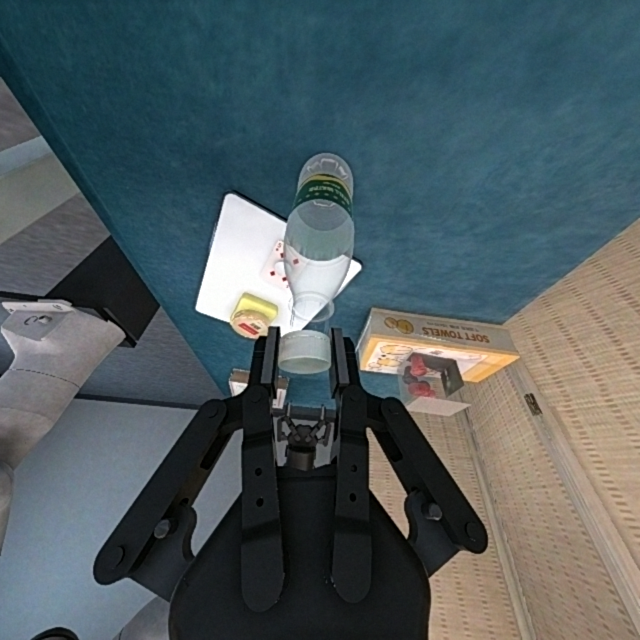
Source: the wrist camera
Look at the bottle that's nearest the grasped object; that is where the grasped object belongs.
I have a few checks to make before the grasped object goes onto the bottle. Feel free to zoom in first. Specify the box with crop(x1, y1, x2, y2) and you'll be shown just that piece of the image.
crop(250, 270, 350, 370)
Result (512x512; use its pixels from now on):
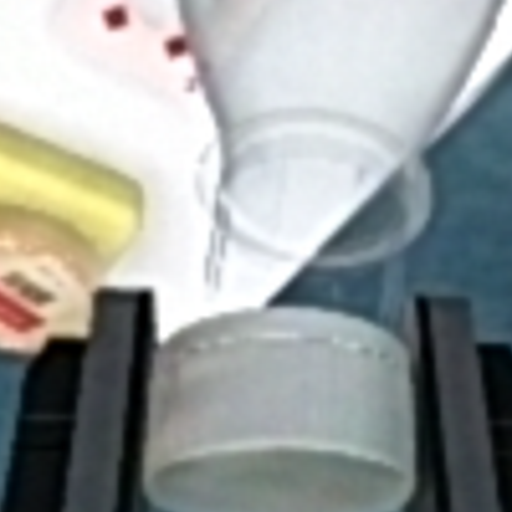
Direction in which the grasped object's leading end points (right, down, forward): [-0.02, -0.87, 0.48]
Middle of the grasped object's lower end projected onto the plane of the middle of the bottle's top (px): x=288, y=311
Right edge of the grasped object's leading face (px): x=407, y=365
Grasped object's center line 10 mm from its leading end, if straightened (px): x=273, y=435
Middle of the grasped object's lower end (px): x=282, y=362
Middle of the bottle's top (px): x=301, y=302

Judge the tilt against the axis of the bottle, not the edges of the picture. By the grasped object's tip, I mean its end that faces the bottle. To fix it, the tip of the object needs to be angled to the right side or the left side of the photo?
It needs to be angled to the right side.

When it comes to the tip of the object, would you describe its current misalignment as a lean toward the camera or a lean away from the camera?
Toward

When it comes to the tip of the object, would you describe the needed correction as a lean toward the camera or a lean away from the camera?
Away

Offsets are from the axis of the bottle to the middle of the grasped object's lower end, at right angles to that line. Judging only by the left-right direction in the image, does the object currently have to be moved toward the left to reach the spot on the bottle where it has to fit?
No

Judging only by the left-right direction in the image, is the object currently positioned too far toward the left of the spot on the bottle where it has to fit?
Yes
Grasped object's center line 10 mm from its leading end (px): x=280, y=440
